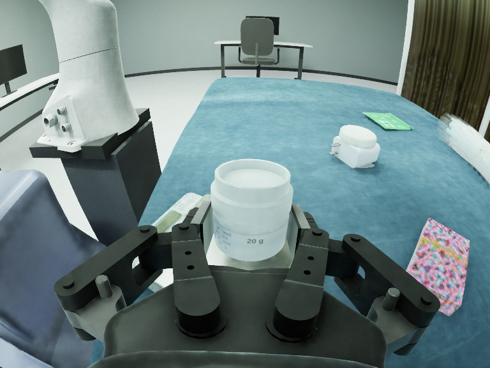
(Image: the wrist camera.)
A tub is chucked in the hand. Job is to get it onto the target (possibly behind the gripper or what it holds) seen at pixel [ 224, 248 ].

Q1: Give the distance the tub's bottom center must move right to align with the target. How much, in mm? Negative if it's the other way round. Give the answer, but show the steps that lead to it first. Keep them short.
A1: Bottom at [249, 238], target at [224, 248]
Gap along the axis ≈ 17.5 mm
Pushed straight on, it lands at [249, 254]
Its miss has a component of 25.0 px right
Scale that way ≈ 1.36 px/mm
Offset = 25.0 / 1.36 = 18.4 mm
Answer: -18.4
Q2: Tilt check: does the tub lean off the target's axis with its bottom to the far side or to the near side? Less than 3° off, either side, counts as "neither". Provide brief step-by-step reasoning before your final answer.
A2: If it were straight, the tub would be seen about 41° from end-on
It's seen about 51° from end-on
Its tail end leans 51 - 41 = 10° to the far side, so its bottom points to the near side
Answer: near side
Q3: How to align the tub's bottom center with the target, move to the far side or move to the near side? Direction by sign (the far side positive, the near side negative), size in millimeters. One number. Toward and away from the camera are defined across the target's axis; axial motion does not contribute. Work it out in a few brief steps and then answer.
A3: Bottom at [249, 238], target at [224, 248]
Gap along the axis ≈ 17.5 mm
Pushed straight on, it lands at [249, 254]
Its miss has a component of 6.3 px to the near side
Scale that way ≈ 1.05 px/mm
Offset = 6.3 / 1.05 = 6.0 mm
Answer: 6.0
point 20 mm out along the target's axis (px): [222, 230]
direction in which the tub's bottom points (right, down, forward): [-0.03, 0.90, 0.43]
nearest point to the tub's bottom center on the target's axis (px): [222, 232]
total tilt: 10°
